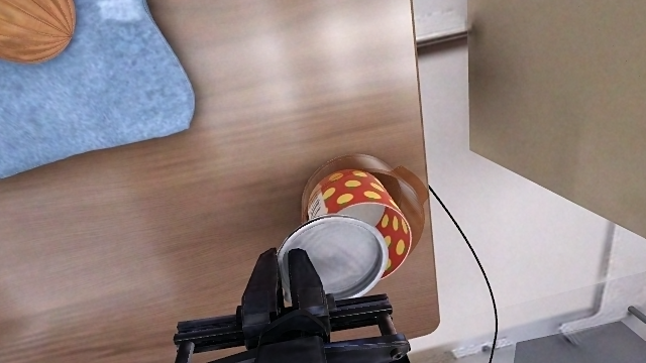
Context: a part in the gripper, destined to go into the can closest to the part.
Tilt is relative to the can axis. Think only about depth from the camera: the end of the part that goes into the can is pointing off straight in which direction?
Toward the camera
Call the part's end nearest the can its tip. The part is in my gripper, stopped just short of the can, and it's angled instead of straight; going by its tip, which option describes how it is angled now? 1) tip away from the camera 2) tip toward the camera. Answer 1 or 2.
2
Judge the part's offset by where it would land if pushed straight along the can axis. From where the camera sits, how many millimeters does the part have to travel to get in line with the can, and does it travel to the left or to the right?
21.0 mm, to the right
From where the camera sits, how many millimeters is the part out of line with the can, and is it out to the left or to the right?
21.0 mm, to the left
